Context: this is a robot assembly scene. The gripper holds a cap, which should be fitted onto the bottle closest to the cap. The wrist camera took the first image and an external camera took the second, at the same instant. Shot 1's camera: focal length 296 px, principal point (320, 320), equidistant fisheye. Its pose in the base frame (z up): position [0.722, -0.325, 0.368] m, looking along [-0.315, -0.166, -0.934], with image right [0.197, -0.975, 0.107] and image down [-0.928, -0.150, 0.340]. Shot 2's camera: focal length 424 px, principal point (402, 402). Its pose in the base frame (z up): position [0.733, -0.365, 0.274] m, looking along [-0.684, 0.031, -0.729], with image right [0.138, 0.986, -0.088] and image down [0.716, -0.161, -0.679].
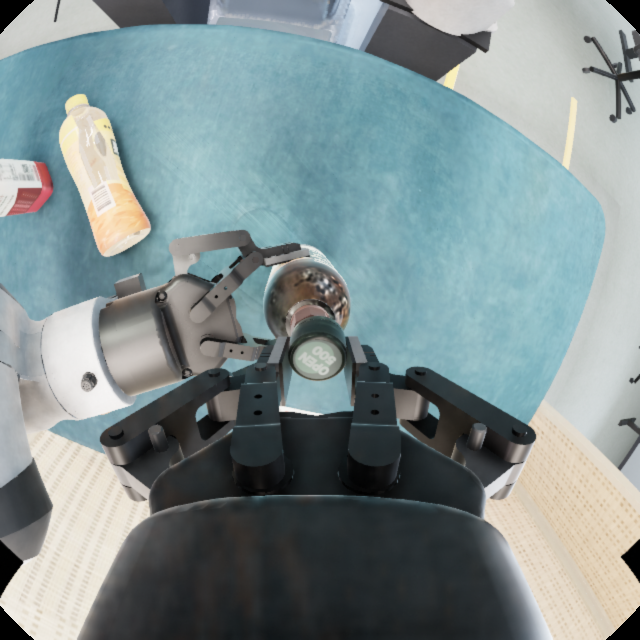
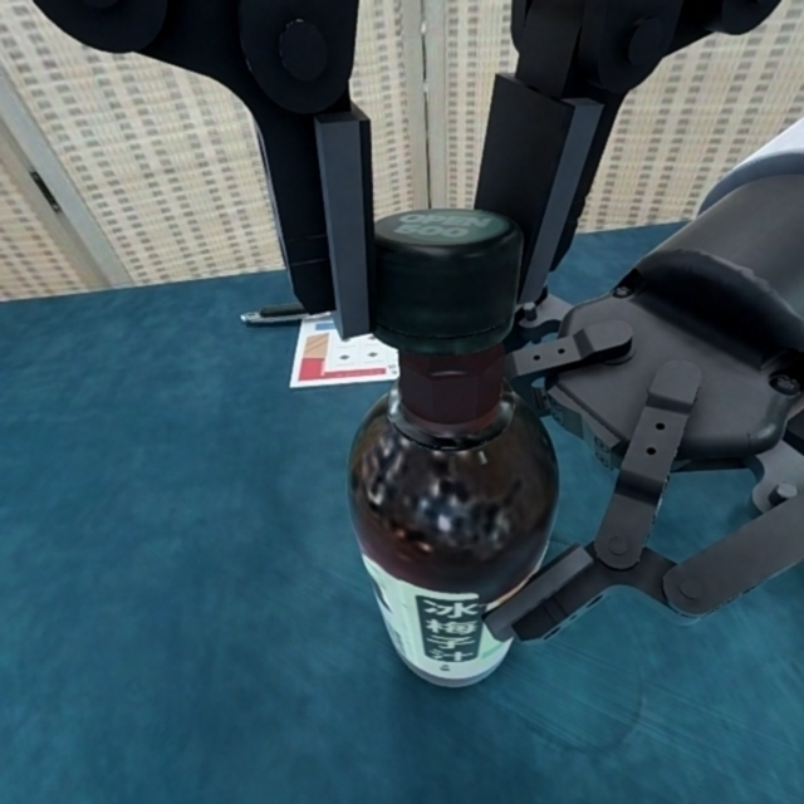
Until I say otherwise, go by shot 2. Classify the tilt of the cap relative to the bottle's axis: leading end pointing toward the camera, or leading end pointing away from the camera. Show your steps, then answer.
Leading end at (439, 320)
10 mm back along its center line: (440, 273)
If it were straight, that would be at (438, 277)
The difference has a component of 5.0 px away from the camera
At about 2.77 px/mm, that's 5.0 / 2.77 = 1.8 mm
Its rear end leans asin(1.8 / 10) = 10° that way, so its leading end points toward the camera
=> Toward
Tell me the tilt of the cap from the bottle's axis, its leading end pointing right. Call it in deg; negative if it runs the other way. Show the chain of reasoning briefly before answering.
Leading end at (439, 320)
10 mm back along its center line: (440, 273)
If it were straight, that would be at (438, 277)
The difference has a component of 2.0 px right
At about 5.23 px/mm, that's 2.0 / 5.23 = 0.4 mm
Its rear end leans asin(0.4 / 10) = 2° that way, so its leading end points left
=> -2
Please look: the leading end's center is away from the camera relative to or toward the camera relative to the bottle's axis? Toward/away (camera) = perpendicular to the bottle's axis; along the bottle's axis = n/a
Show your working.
Shot 2: leading end at (439, 320), bottle at (449, 343)
Shot 1: leading end at (318, 339), bottle at (312, 335)
Let g be the gap along the axis, d the offset away from shot 2's camera, and s the offset to the right in shot 2
s ≈ -2.0 mm
In shot 2 it looks 4.7 mm out along the axis: 0.77 g + 0.63 d + 0.01 s = 4.7
In shot 1 it looks 2.2 mm across the axis (right is positive): -0.55 d - 0.83 s = 2.2
Solving: g = 6.9 mm, d = -1.0 mm
=> Toward
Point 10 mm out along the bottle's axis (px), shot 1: (314, 342)
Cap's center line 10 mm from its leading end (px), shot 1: (317, 349)
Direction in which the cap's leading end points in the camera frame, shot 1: [0.00, -0.48, 0.88]
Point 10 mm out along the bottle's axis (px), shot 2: (448, 304)
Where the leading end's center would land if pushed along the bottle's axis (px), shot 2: (440, 346)
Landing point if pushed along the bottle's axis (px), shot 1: (316, 334)
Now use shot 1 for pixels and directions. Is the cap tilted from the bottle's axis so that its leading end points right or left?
Right
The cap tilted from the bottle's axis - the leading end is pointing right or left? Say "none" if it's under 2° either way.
Right
